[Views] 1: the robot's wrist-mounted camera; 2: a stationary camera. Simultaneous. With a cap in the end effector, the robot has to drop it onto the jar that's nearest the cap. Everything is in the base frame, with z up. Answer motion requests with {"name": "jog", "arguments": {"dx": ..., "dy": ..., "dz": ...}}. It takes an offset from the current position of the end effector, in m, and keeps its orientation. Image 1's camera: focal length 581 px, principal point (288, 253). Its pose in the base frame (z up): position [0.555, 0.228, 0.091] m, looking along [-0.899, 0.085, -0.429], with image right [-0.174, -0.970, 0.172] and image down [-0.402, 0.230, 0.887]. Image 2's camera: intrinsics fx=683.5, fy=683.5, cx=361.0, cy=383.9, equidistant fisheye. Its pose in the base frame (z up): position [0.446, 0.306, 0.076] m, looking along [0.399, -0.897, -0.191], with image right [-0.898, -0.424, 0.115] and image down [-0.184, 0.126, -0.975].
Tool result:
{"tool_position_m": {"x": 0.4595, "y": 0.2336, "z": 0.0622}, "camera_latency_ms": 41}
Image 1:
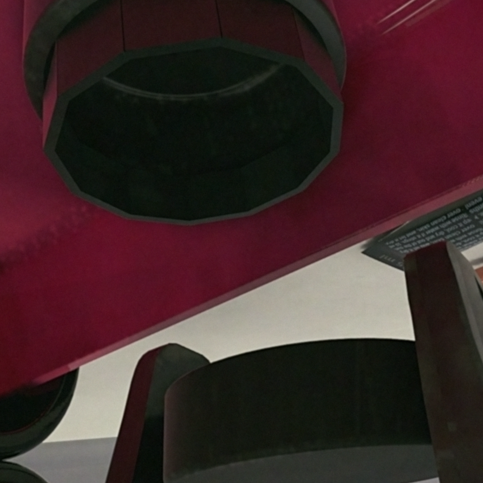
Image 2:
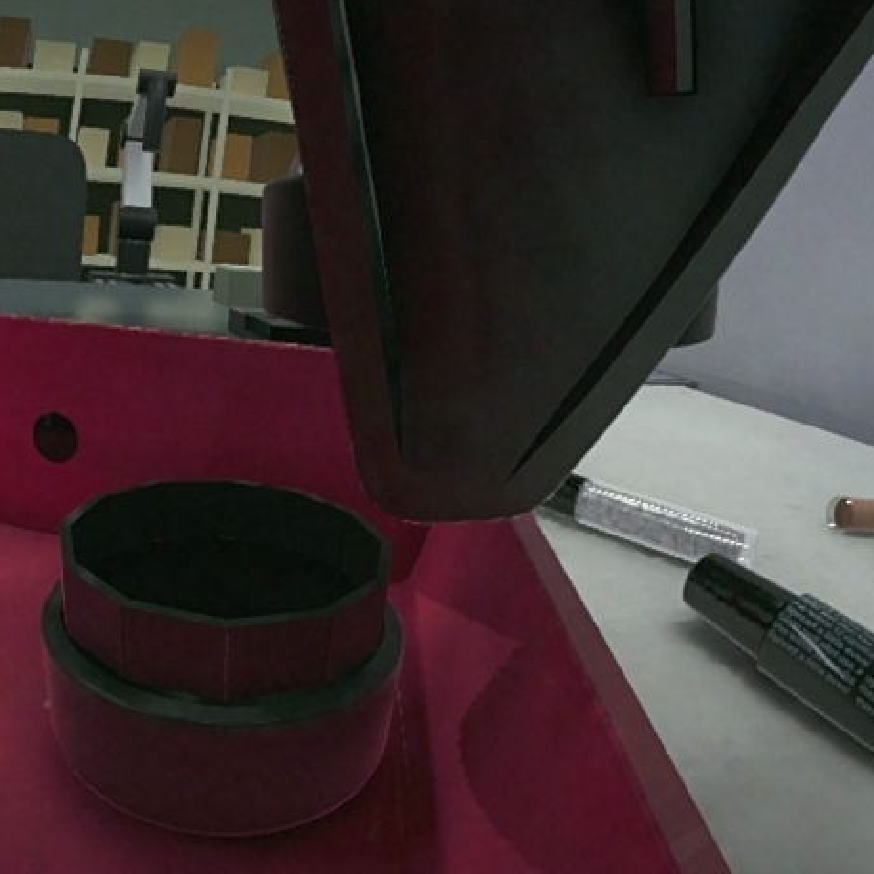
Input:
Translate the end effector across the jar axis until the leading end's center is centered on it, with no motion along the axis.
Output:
{"name": "jog", "arguments": {"dx": 0.0259, "dy": 0.0075, "dz": 0.0000}}
